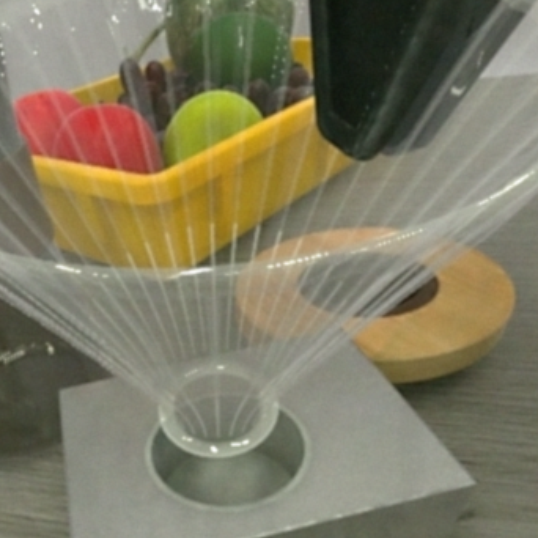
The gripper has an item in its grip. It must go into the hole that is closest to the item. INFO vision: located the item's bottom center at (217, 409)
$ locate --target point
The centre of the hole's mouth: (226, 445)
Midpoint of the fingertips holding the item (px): (339, 124)
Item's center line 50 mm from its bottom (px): (212, 250)
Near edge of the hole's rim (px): (229, 506)
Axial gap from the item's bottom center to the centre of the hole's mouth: 11.8 mm
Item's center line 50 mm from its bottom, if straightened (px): (207, 225)
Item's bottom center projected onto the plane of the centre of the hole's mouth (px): (219, 438)
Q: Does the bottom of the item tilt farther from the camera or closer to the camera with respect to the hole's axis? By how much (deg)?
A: Farther, 11.0°
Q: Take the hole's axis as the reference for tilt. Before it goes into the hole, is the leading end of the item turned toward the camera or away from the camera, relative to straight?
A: away
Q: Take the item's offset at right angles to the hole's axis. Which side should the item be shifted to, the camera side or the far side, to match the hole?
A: The camera side, 2.9 mm.
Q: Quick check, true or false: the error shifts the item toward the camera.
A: False
